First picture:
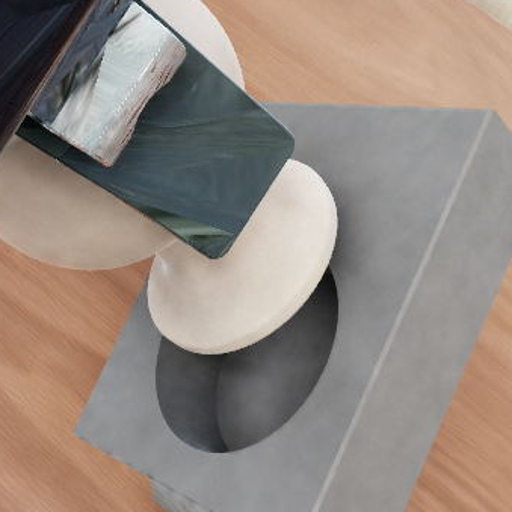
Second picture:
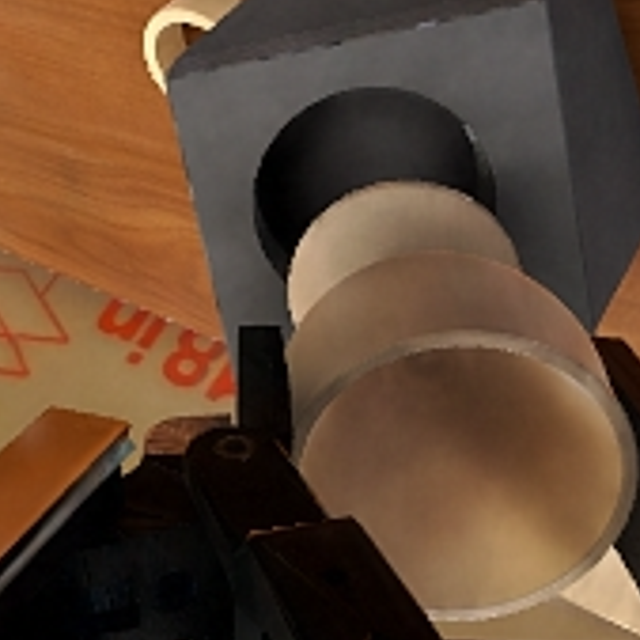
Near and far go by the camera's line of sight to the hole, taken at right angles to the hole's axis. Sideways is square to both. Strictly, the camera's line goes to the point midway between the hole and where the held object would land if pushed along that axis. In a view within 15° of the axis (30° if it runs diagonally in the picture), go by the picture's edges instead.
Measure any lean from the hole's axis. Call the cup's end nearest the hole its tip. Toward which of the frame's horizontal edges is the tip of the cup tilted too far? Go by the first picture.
Toward the bottom edge
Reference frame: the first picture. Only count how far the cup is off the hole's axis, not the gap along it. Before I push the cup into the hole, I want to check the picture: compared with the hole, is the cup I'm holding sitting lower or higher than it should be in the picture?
higher
